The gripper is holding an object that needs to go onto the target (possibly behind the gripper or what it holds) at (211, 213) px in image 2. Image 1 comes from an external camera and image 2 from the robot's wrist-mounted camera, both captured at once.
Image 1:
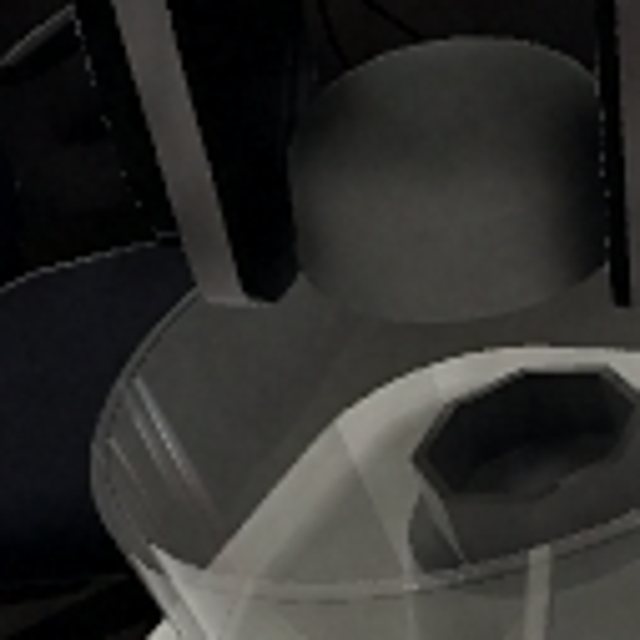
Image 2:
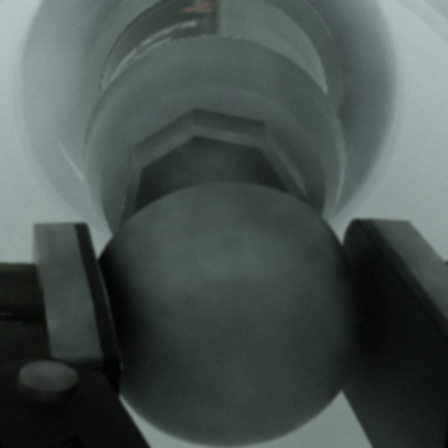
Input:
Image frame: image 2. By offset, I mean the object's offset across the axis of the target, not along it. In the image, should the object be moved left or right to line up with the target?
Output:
Left
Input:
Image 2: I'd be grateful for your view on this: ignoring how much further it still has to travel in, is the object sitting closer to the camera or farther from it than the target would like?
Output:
farther
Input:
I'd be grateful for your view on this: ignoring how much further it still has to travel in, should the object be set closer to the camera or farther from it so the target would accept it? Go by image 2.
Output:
closer
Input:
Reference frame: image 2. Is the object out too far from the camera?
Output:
Yes
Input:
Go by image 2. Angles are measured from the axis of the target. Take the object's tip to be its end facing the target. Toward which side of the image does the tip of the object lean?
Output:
Left
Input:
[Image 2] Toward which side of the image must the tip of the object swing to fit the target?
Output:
Right
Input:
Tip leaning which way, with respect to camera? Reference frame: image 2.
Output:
Toward the camera.
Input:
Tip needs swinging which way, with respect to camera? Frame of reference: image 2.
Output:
Away from the camera.
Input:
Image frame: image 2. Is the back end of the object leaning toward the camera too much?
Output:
No
